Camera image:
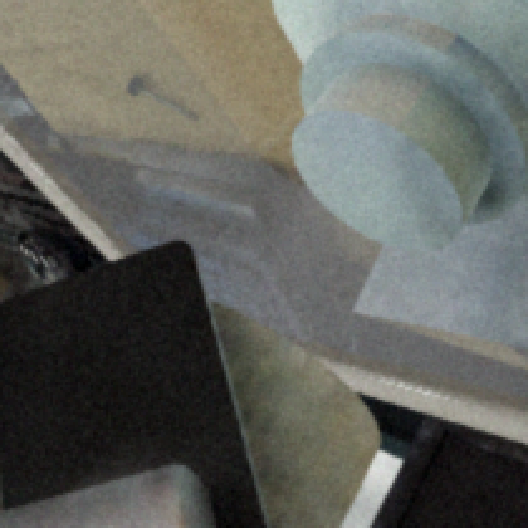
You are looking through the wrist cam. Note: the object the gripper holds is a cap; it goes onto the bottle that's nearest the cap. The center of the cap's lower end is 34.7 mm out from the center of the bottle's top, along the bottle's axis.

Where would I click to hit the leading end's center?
(234, 378)
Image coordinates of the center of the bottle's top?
(373, 185)
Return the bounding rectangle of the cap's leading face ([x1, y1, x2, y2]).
[98, 279, 381, 457]
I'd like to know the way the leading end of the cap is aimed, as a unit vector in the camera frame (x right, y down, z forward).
[0.47, -0.82, 0.33]
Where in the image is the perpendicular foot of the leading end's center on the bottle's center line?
(239, 378)
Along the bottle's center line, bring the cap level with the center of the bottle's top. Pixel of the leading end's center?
(368, 189)
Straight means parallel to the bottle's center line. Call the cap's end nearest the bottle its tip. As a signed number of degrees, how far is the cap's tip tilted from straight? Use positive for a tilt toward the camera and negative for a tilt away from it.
-4°
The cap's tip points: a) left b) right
a
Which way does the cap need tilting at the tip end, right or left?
Right
